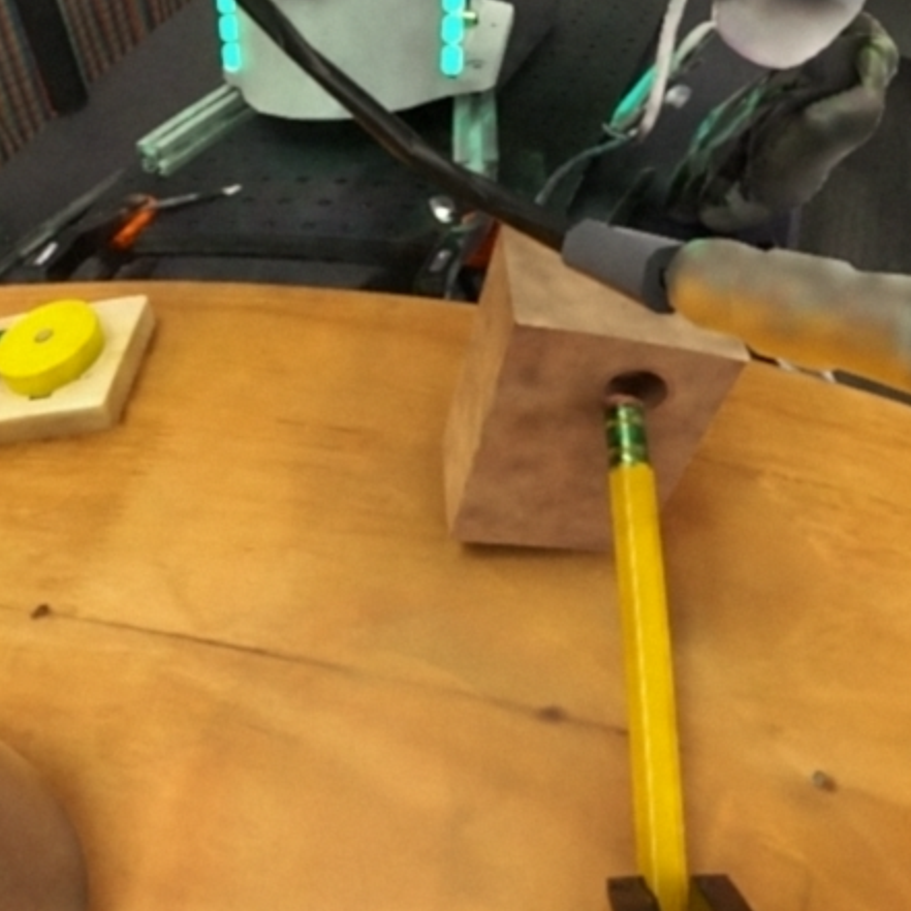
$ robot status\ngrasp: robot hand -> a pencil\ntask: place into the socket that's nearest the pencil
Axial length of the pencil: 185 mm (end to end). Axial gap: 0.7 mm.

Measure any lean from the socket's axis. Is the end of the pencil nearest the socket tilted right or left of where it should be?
right
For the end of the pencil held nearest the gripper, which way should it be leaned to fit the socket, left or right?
right
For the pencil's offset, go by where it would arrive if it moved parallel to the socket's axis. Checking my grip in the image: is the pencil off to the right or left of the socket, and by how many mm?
Left, 2.9 mm
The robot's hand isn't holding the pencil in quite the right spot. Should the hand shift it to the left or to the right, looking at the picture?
It should shift it to the right.
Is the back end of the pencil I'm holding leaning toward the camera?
No.
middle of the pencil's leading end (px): [622, 396]
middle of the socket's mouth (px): [635, 392]
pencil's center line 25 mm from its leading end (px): [632, 500]
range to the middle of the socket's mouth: 20.7 cm
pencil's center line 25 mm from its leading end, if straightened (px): [641, 484]
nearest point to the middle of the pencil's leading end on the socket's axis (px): [636, 394]
